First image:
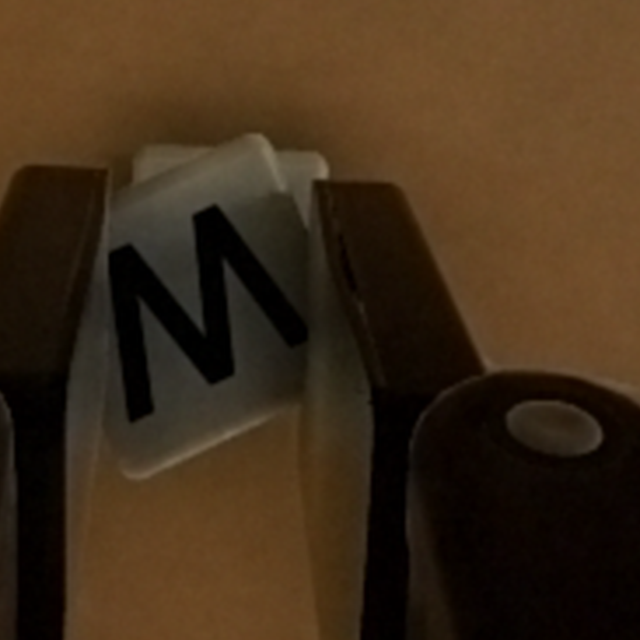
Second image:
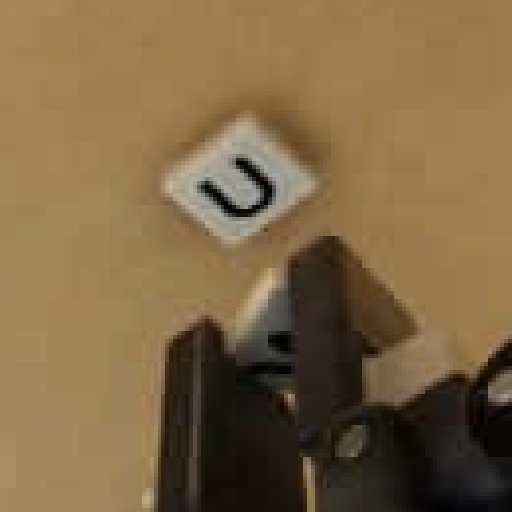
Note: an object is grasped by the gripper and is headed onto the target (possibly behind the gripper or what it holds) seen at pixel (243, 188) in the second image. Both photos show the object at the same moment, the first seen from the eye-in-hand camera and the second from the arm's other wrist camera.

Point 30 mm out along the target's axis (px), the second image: (282, 330)
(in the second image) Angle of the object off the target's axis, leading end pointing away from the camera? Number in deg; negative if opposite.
-1
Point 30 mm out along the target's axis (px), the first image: (229, 290)
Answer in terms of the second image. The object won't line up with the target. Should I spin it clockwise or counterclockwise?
Spin it 26° clockwise.
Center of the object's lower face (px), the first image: (196, 297)
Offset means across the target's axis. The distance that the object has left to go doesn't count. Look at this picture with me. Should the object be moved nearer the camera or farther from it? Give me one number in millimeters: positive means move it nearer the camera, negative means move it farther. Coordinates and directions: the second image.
-1.5 mm
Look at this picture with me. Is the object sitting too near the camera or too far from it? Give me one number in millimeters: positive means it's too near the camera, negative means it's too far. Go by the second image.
+1.5 mm
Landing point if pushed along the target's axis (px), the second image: (254, 178)
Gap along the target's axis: 30.8 mm
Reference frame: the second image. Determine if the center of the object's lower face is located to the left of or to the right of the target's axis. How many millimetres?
2.0 mm right
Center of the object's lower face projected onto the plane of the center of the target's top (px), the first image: (200, 255)
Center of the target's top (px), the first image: (226, 250)
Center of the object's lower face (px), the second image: (296, 323)
